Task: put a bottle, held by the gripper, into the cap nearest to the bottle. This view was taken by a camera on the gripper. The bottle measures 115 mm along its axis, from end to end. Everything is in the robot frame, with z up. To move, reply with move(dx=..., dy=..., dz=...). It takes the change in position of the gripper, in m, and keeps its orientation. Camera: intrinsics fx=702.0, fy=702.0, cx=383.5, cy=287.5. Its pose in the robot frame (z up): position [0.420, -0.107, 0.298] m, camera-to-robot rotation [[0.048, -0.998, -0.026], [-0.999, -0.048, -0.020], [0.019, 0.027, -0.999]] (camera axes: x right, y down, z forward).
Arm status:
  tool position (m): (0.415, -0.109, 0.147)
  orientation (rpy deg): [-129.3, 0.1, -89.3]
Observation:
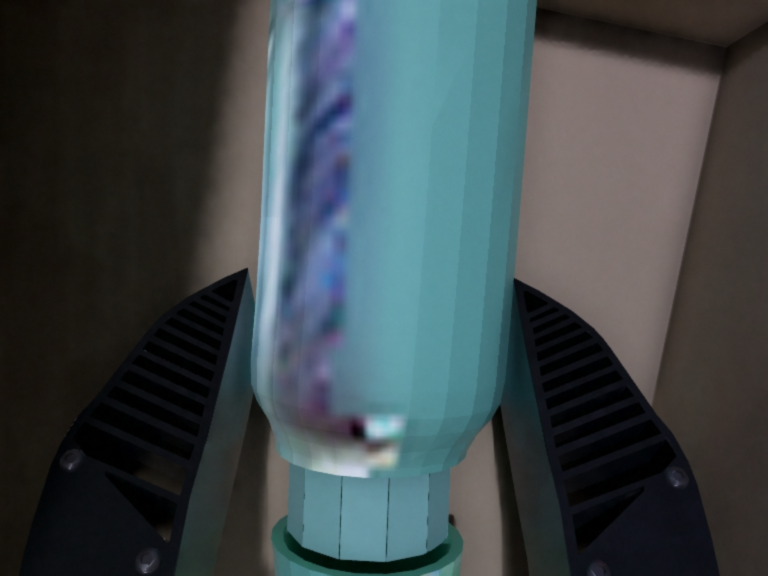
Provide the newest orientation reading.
[-129.3, 0.1, -89.3]
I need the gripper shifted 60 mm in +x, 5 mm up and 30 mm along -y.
move(dx=0.060, dy=-0.030, dz=0.005)
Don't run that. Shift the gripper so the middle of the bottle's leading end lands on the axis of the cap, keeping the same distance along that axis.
move(dx=0.000, dy=0.000, dz=0.002)
